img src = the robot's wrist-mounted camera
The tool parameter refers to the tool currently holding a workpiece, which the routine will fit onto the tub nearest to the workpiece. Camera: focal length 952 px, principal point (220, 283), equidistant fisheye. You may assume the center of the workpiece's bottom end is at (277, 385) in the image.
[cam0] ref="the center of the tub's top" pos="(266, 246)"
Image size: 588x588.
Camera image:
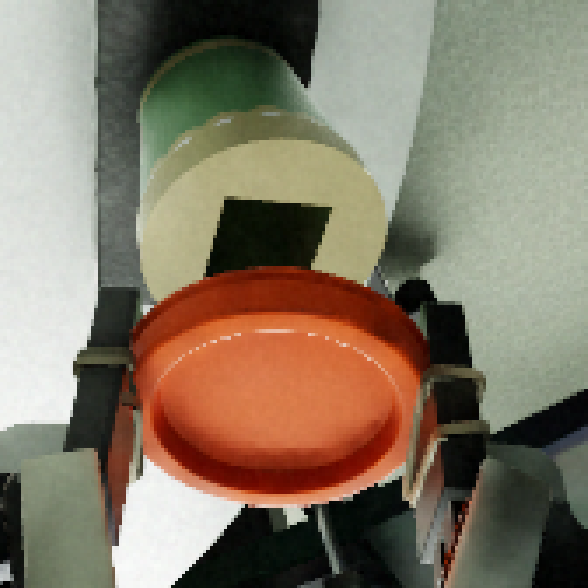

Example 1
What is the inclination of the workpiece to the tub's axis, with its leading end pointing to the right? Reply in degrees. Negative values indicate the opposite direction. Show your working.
Leading end at (277, 385)
10 mm back along its center line: (276, 432)
If it were straight, that would be at (291, 431)
The difference has a component of 14.6 px to the left
At about 6.39 px/mm, that's 14.6 / 6.39 = 2.3 mm
Its back end leans asin(2.3 / 10) = 13° that way, so its leading end points to the right
So: 13
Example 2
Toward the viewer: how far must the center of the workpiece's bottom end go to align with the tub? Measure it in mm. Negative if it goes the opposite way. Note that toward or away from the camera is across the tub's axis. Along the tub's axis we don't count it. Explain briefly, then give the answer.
Leading end at (277, 385), tub at (266, 246)
Gap along the axis ≈ 29.6 mm
Pushed straight on, it lands at (242, 270)
Its miss has a component of 14.8 px away from the viewer
Scale that way ≈ 4.07 px/mm
Offset = 14.8 / 4.07 = 3.6 mm
So: 3.6
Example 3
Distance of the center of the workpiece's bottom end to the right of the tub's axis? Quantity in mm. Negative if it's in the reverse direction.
-5.7
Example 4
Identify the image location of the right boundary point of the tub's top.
(386, 207)
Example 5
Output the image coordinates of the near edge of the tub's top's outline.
(235, 146)
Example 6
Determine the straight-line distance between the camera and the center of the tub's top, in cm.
17.5 cm
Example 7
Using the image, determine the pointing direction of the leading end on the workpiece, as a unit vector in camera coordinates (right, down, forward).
[0.06, -0.67, 0.74]
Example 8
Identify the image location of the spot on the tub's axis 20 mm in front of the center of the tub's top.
(292, 320)
